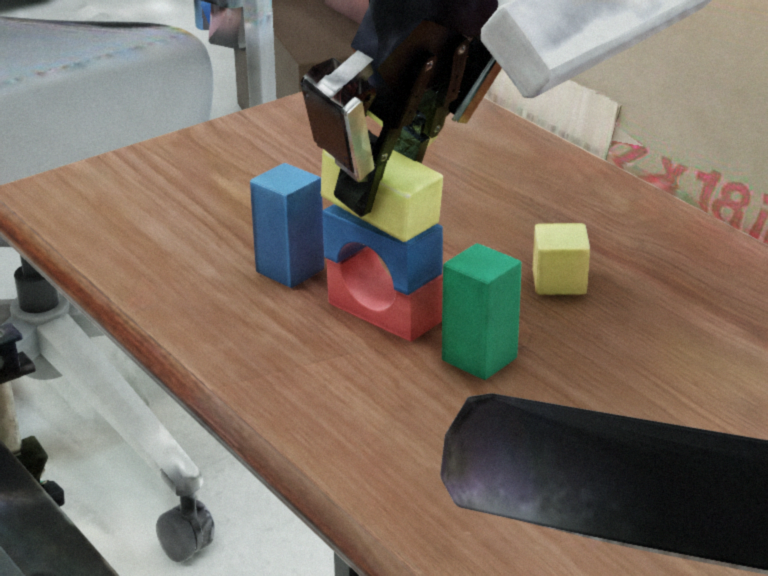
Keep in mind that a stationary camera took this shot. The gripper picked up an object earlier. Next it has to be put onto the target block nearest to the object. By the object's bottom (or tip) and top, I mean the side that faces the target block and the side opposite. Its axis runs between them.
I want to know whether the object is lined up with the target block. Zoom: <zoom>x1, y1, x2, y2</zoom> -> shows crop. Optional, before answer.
<zoom>270, 100, 500, 330</zoom>
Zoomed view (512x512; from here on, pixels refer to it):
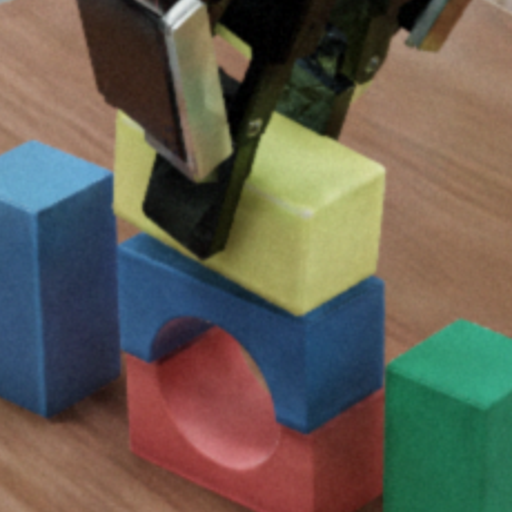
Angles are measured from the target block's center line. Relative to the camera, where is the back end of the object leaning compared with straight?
Toward the camera
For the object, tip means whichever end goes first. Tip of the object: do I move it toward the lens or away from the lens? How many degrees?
Toward the lens, 4°
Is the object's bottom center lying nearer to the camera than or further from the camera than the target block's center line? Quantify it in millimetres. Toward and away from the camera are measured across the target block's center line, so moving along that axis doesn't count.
further, 1 mm
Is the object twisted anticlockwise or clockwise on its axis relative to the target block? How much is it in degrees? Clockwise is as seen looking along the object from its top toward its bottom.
0°
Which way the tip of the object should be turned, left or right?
It should be turned to the right.
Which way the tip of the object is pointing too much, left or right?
It points too much to the left.
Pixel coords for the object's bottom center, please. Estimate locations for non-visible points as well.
(243, 244)
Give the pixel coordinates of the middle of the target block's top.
(249, 261)
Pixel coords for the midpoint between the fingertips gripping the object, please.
(230, 208)
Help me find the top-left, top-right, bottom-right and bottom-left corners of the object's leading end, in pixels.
(109, 215), (191, 172), (379, 273), (298, 320)
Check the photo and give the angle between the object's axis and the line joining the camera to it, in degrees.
57°
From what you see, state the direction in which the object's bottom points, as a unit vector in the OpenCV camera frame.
[-0.06, 0.81, 0.59]
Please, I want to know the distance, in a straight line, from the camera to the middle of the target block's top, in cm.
78.9 cm
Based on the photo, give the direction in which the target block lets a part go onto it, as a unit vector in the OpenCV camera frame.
[0.01, 0.85, 0.53]
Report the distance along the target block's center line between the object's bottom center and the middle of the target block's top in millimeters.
4 mm
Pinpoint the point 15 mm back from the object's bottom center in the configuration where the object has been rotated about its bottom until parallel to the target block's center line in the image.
(242, 187)
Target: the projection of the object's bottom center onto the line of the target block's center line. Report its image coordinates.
(249, 246)
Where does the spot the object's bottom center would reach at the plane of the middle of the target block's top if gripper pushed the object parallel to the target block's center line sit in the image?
(243, 259)
